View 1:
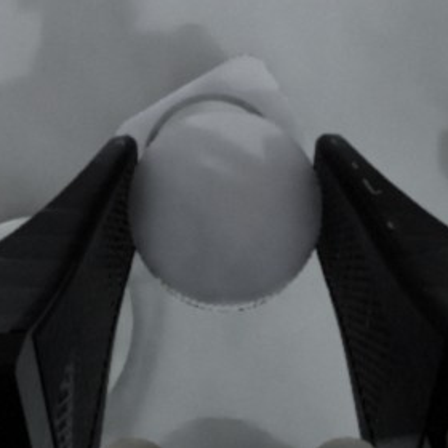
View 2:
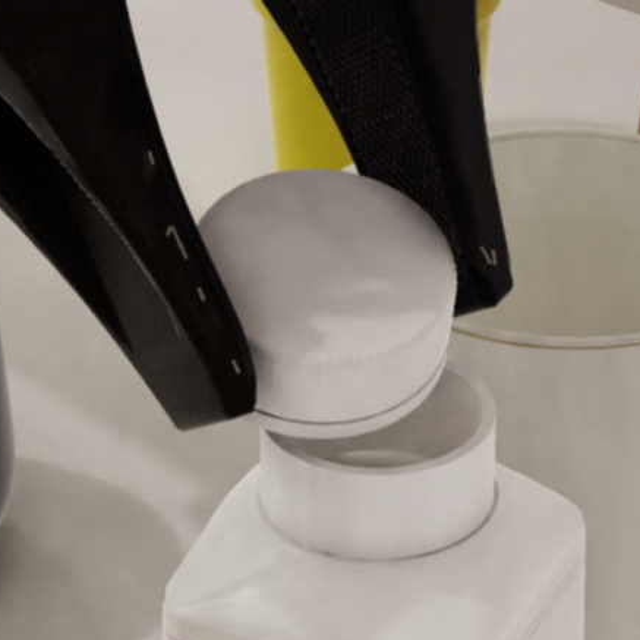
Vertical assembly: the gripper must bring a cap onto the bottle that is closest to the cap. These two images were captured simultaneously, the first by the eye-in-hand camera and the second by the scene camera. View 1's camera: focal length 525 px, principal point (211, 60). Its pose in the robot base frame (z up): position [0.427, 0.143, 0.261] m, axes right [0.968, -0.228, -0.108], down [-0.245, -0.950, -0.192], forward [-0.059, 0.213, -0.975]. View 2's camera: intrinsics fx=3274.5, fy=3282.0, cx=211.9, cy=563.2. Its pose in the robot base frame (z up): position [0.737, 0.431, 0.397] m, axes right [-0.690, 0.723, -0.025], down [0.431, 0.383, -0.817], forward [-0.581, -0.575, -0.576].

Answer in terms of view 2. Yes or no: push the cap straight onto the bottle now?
No. Tilt the cap's rear end 5° to the left and 17° away from the viewer, pivoting on its leading end. Shift the cap 10 mm to the right and 8 mm toward the viewer. Then push it straight on.
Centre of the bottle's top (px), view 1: (211, 163)
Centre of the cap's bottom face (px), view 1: (223, 214)
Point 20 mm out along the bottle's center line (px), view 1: (202, 163)
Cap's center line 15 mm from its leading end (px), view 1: (224, 199)
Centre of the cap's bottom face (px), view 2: (313, 335)
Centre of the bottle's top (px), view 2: (377, 409)
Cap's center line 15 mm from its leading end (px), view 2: (321, 269)
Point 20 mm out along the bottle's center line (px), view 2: (378, 298)
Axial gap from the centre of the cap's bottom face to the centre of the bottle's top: 9 mm
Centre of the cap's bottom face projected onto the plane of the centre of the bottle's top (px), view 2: (313, 383)
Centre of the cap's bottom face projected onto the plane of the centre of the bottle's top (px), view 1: (226, 211)
